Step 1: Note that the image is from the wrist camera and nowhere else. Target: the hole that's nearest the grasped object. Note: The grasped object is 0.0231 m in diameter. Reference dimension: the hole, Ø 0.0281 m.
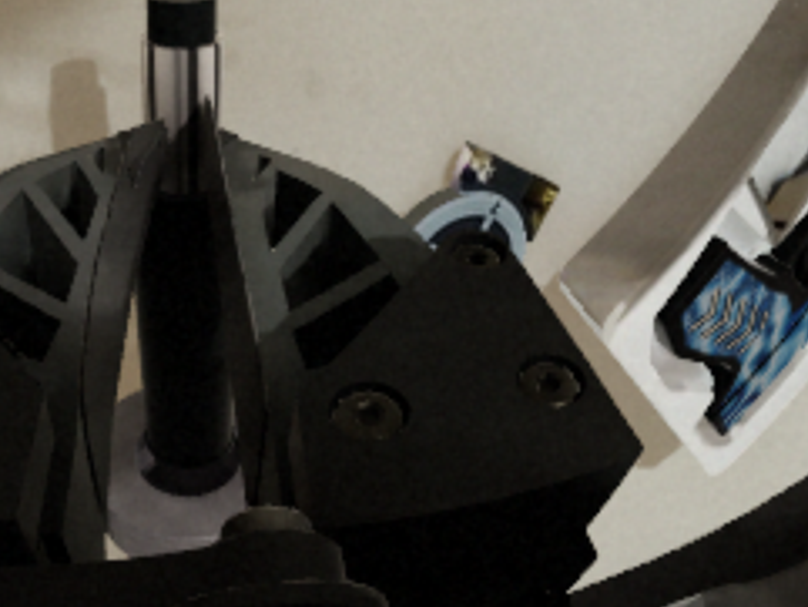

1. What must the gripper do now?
Swing the grasped object's rear end 5° toward the camera, pivoting on its leading end. Then guide it straight in.

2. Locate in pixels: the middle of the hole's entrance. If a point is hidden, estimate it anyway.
[187, 453]

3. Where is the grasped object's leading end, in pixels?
[189, 436]

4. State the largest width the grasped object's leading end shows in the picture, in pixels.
91 px

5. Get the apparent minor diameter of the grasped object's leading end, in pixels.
65 px

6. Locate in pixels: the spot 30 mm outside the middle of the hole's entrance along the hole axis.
[184, 391]

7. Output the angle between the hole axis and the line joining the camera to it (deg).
31°

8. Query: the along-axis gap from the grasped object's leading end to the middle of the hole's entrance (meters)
0.0080 m

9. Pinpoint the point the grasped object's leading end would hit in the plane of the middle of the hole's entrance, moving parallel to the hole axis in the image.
[190, 451]

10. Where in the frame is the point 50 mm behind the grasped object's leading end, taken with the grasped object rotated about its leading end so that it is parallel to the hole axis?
[183, 311]

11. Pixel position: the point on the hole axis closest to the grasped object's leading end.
[186, 438]

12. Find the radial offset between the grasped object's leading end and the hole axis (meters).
0.0010 m
